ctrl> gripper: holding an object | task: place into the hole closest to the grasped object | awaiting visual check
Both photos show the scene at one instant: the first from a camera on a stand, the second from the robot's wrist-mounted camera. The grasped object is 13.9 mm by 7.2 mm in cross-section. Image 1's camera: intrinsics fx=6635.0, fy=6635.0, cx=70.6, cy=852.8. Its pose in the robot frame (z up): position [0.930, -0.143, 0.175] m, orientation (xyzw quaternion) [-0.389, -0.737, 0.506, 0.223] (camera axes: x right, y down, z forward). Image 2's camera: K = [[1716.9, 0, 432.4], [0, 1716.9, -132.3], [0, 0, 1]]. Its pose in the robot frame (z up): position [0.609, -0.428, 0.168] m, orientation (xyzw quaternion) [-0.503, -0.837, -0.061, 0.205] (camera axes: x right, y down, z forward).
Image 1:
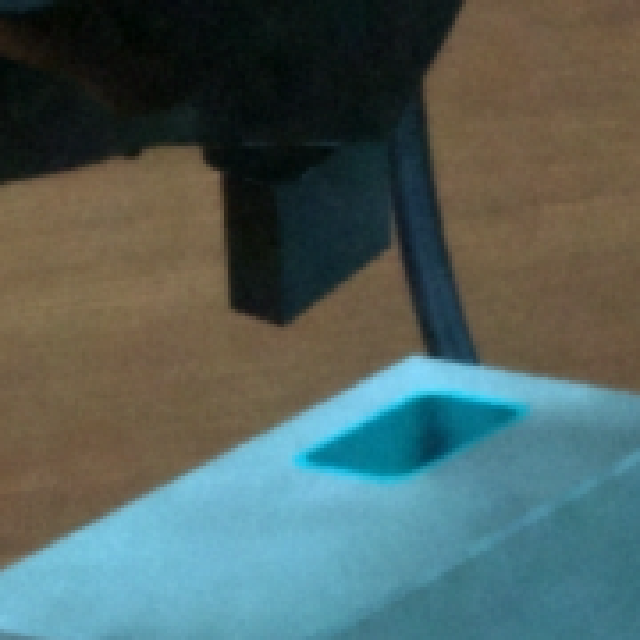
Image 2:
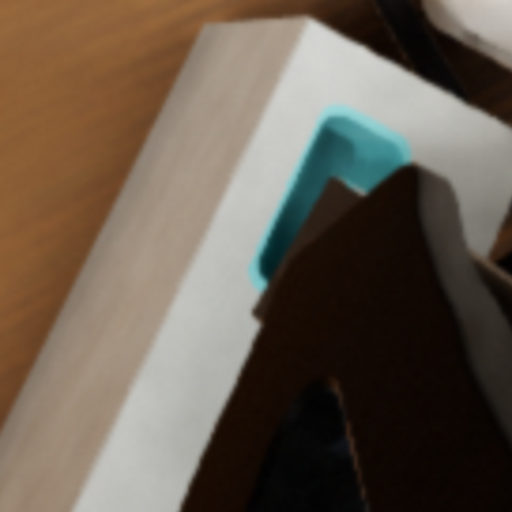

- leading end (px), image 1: (311, 277)
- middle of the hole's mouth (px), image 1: (412, 435)
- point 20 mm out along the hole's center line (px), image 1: (397, 139)
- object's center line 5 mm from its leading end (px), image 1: (307, 209)
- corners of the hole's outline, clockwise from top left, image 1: (294, 460), (424, 391), (527, 409), (399, 480)
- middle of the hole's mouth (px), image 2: (331, 211)
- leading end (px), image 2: (314, 255)
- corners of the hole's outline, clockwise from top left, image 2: (329, 107), (409, 150), (334, 315), (250, 274)
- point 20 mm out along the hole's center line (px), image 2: (428, 232)
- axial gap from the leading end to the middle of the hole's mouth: 1.2 cm
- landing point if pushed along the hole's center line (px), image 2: (266, 241)
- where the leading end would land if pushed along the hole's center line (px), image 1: (320, 446)

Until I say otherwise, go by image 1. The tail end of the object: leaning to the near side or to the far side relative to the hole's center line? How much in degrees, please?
12° to the near side

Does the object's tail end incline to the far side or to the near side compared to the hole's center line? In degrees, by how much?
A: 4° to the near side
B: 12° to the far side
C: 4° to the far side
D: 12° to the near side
D

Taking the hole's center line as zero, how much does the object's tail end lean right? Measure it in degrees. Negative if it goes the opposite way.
0

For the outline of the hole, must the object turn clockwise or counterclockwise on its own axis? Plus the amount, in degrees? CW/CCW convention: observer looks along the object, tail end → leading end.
2° counterclockwise

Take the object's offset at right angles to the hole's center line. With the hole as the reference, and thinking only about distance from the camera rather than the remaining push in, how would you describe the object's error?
Closer to the camera than the target

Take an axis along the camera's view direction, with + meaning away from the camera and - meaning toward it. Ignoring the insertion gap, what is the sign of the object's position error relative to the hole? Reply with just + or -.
-

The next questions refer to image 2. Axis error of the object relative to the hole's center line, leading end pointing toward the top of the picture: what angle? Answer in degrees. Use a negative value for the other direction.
11

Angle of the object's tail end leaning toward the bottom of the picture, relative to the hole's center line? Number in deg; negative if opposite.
11
